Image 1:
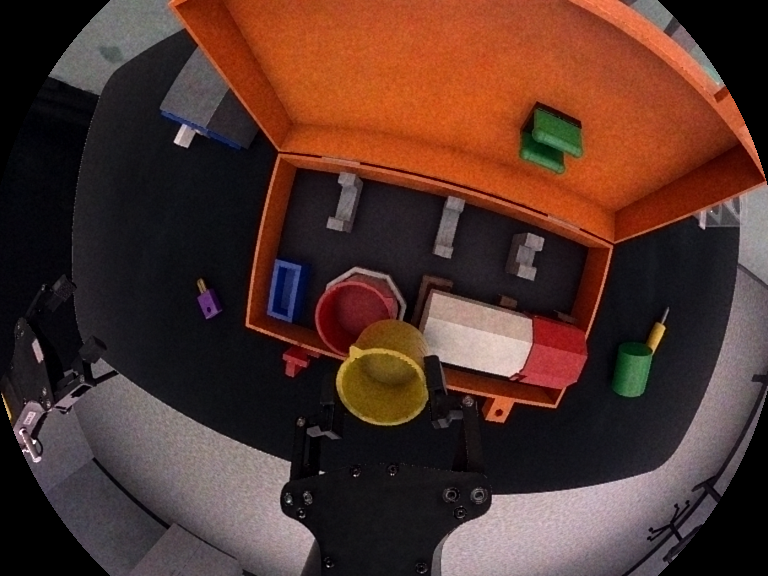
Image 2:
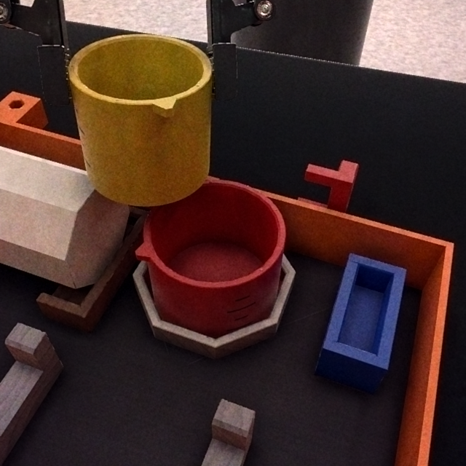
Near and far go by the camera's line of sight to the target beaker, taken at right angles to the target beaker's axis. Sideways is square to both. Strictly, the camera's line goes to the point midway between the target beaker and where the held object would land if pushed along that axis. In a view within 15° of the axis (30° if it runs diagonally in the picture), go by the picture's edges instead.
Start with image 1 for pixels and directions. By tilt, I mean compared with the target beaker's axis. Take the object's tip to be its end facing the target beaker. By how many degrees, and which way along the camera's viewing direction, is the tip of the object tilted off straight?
4° toward the camera

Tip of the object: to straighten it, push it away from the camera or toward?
Away

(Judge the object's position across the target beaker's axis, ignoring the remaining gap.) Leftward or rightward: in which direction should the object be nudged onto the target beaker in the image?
Leftward

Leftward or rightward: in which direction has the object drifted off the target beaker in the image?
Rightward

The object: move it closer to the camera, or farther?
Closer

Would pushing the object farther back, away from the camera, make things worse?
Yes

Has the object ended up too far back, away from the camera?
Yes
